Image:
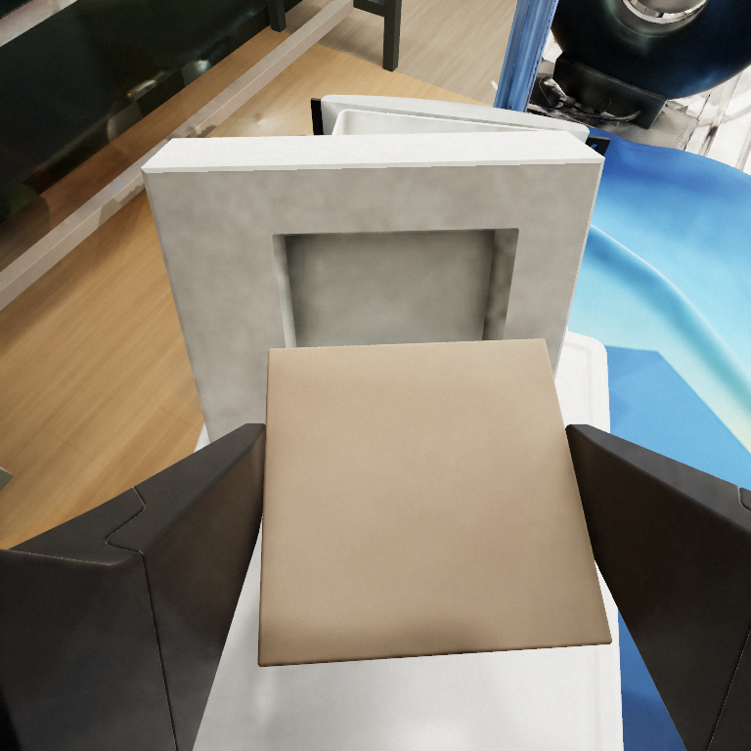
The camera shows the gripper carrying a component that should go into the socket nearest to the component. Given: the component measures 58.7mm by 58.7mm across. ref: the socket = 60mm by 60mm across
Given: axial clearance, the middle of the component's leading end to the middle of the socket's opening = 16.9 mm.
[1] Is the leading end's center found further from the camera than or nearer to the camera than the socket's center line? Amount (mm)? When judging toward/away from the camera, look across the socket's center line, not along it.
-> further, 8.3 mm
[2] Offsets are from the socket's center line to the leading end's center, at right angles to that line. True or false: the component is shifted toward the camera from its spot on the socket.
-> False
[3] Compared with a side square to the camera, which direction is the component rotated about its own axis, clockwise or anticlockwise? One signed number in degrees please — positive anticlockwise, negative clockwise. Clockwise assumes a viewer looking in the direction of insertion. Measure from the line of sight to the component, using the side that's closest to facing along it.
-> -5.7
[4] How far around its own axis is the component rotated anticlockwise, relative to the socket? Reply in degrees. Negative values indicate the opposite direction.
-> -0.7
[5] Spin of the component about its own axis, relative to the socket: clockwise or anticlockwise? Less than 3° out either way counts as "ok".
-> ok
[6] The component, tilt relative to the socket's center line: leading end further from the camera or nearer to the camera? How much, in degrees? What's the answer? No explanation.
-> nearer, 27.7°
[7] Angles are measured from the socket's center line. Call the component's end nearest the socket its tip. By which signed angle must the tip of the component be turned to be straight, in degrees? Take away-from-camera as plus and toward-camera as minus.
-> +27.7°
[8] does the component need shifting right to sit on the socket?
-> yes
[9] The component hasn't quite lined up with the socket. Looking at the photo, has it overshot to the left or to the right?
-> It has overshot to the left.
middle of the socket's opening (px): (395, 336)
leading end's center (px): (399, 399)
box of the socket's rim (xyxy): [271, 228, 519, 423]
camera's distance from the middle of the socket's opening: 15.1 cm
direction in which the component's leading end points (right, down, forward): [-0.06, -0.90, 0.44]
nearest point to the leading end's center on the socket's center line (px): (399, 372)
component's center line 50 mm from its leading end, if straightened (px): (420, 567)
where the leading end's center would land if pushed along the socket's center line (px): (394, 361)
